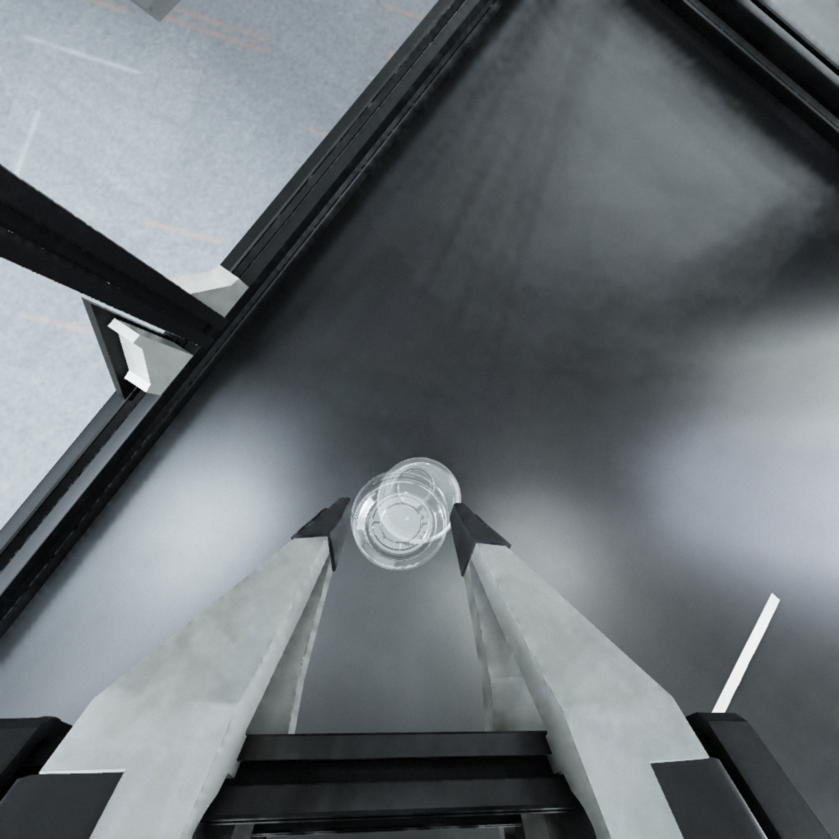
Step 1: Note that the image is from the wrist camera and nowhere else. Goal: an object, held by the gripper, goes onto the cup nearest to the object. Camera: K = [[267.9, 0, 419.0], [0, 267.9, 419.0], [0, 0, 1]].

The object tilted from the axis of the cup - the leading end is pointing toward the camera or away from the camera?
Toward

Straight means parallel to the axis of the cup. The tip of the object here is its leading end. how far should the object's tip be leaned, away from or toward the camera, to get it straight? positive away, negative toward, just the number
+6.2°

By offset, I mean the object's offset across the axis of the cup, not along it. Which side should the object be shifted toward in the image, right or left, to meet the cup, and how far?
Right, 11.2 mm

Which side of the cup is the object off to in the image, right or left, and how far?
Left, 11.2 mm

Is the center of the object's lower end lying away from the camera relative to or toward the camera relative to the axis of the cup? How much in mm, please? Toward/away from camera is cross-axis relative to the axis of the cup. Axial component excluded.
Away, 4.2 mm

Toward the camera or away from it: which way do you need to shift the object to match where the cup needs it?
Toward

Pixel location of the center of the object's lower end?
(400, 518)

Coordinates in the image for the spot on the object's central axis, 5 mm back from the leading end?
(400, 523)

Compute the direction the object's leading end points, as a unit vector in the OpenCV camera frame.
[-0.07, -0.07, 0.99]

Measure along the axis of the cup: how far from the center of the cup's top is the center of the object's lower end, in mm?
6.8 mm

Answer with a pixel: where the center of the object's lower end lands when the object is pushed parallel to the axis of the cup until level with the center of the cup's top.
(400, 514)

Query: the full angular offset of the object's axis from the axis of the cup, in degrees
6.8°
